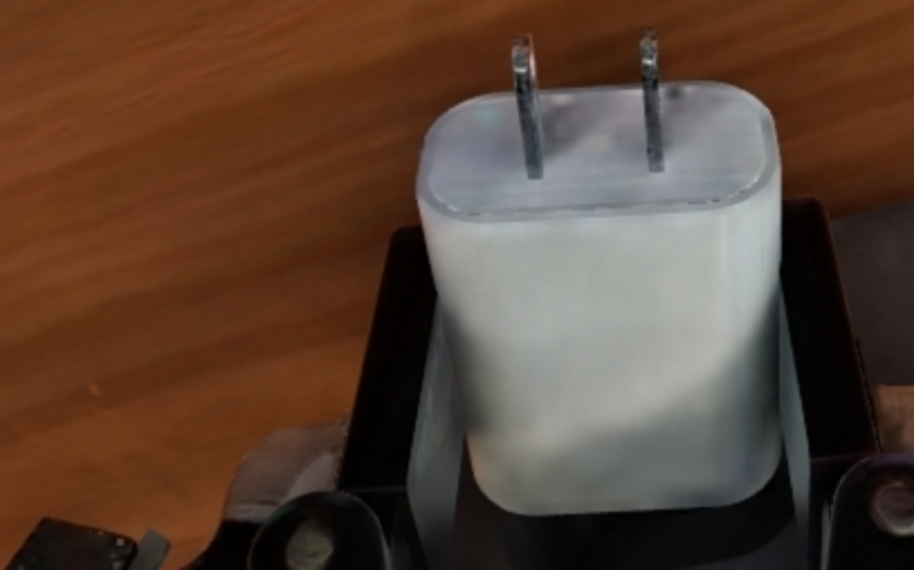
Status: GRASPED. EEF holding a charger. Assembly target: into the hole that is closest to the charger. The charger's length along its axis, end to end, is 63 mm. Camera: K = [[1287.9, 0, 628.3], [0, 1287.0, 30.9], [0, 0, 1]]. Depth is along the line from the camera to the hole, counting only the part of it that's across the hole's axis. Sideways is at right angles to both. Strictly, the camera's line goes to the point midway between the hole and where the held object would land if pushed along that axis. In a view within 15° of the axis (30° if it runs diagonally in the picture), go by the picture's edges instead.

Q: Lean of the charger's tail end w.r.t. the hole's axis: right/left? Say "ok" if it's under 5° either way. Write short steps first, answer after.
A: Leading end at (626, 436)
50 mm back along its center line: (594, 126)
If it were straight, that would be at (474, 147)
The difference has a component of 114.6 px right
At about 9.37 px/mm, that's 114.6 / 9.37 = 12.2 mm
Its tail end leans asin(12.2 / 50) = 14° that way, so its leading end points left
Final answer: Right
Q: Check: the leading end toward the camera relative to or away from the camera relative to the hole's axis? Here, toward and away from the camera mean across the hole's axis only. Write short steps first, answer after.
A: Leading end at (626, 436), hole at (648, 490)
Gap along the axis ≈ 7.7 mm
Pushed straight in, it lands at (645, 472)
Its miss has a component of 16.7 px away from the camera
Scale that way ≈ 6.11 px/mm
Offset = 16.7 / 6.11 = 2.7 mm
Final answer: Away
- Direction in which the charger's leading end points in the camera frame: [0.07, 0.83, 0.55]
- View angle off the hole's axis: 40°
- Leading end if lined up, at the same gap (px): (629, 453)
